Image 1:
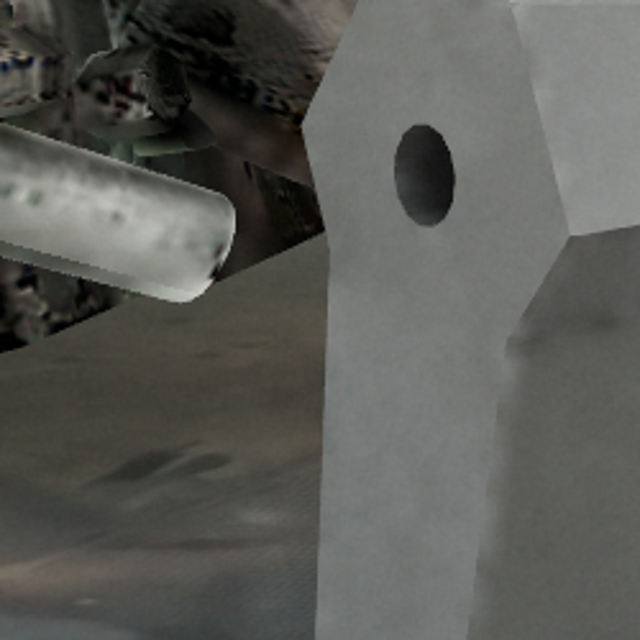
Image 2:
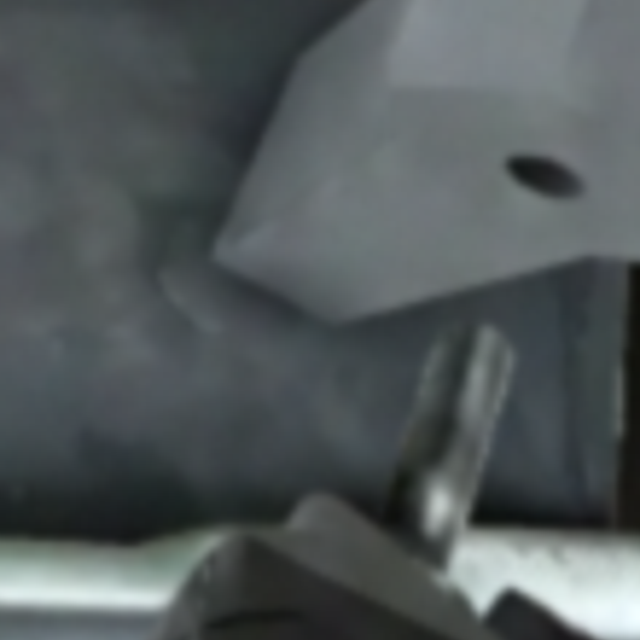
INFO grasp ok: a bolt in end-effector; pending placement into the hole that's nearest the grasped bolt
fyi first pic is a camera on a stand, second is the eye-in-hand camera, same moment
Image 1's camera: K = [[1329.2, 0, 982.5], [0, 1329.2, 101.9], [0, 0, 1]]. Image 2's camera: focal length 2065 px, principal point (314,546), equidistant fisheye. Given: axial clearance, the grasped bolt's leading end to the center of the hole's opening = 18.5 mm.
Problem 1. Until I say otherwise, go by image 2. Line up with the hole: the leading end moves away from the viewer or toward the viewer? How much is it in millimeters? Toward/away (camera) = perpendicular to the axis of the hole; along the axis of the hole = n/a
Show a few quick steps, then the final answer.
Image 2: leading end at (474,349), hole at (545,177)
Image 1: leading end at (206,249), hole at (424,175)
Let g be the gap along the axis, d the offset away from image 2's camera, and s the offset to the right in image 2
s ≈ -0.4 mm
In image 2 it looks 18.4 mm out along the axis: 0.92 g + 0.4 d = 18.4
In image 1 it looks 3.6 mm across the axis (down is positive): 1.0 d - 0.07 s = 3.6
Solving: g = 18.4 mm, d = 3.6 mm
Final answer: Toward, 3.6 mm

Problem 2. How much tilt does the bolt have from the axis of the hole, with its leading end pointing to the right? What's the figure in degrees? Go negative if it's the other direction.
-3

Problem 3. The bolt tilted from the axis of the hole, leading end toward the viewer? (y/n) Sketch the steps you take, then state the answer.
If it were straight, the bolt would be seen about 71° from end-on
It's seen about 46° from end-on
Its back end leans 71 - 46 = 25° toward the viewer, so its leading end points away from the viewer
Final answer: No

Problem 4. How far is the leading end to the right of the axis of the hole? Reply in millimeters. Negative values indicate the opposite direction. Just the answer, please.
-0.4
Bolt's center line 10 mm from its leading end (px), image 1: (65,208)
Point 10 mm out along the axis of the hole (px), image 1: (312,189)
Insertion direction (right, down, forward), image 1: [0.54, -0.06, 0.84]
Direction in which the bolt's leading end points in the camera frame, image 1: [0.52, 0.37, 0.77]
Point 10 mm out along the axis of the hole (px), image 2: (511,263)
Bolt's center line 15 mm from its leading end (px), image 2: (440,459)
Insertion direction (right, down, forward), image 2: [0.37, -0.91, 0.20]
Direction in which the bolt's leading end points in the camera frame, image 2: [0.26, -0.75, 0.60]
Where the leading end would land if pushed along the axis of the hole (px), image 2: (537,189)
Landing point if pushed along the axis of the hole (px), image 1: (428,216)

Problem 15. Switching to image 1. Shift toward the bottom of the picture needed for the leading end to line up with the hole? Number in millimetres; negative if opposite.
-3.6
